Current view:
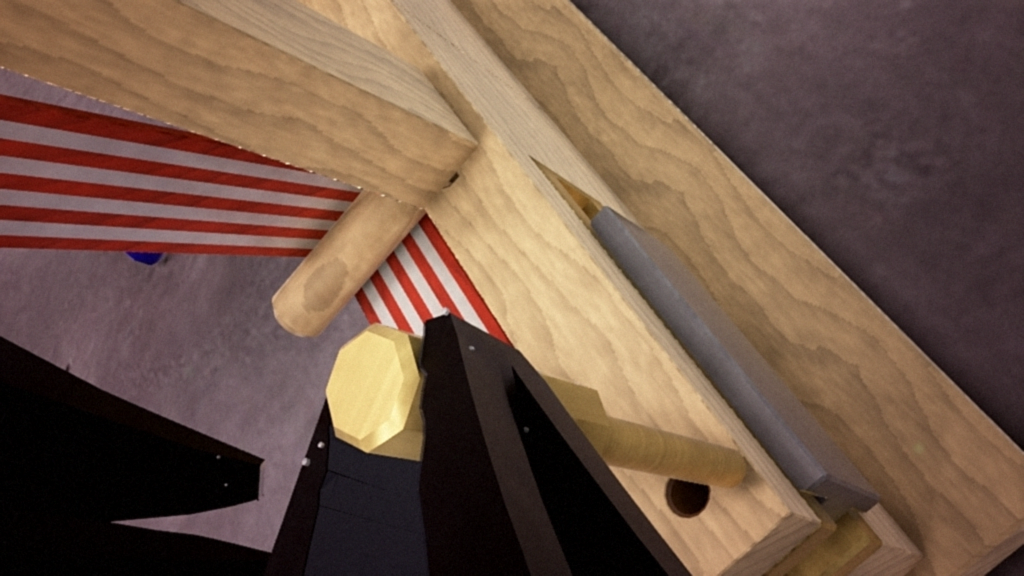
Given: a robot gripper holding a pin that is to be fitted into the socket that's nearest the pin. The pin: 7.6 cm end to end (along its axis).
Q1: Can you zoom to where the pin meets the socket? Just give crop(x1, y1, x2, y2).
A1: crop(590, 340, 820, 570)
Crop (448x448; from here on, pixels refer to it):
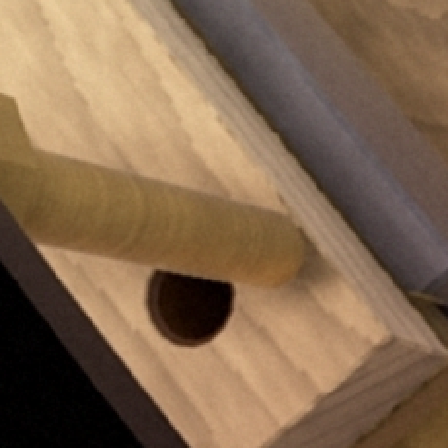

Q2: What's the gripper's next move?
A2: Swing the pin's rear end 3° up in the image, pivoting on its leading end. Move the pin 5.5 mm down in the image and 6.9 mm away from the camera. Then push it straight in.
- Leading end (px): (275, 251)
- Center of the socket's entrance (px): (189, 296)
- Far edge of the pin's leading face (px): (241, 240)
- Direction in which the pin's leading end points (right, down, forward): [0.61, 0.24, 0.75]
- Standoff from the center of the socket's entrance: 1.7 mm
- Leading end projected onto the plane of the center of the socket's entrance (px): (285, 255)
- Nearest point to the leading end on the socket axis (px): (178, 293)
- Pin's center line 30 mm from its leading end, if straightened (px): (72, 176)
